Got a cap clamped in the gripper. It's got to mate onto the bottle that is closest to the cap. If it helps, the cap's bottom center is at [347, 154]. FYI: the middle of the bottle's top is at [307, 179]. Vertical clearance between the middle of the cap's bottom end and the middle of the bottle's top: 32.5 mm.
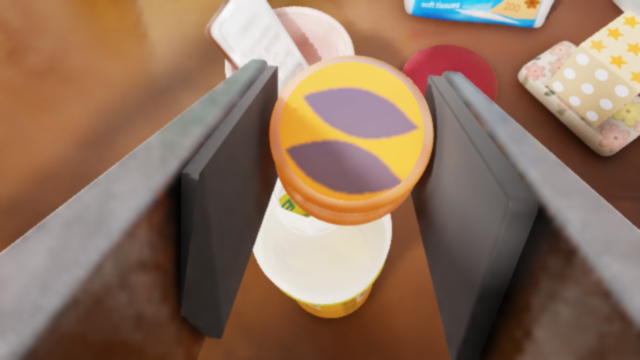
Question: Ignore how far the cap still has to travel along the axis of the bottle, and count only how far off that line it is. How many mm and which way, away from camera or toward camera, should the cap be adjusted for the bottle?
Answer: 8 mm away from the camera.
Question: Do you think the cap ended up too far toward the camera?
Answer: Yes
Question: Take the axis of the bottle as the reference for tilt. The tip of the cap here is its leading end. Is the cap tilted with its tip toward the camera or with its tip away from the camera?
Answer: It's tilted 11° with its tip away from the camera.
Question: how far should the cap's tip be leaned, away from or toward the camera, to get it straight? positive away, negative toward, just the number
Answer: -11°
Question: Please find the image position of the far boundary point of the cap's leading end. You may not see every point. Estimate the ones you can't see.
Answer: [336, 88]
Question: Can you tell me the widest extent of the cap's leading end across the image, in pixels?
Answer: 142 px
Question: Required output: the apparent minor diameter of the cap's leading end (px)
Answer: 137 px
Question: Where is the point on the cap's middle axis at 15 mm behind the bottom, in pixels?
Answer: [349, 136]
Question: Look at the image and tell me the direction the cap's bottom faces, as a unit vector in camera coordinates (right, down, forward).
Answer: [0.03, 0.17, 0.98]
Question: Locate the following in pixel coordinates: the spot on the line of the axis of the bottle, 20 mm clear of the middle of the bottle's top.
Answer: [300, 154]
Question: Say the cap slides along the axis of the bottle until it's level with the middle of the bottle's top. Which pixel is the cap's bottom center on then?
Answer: [347, 196]
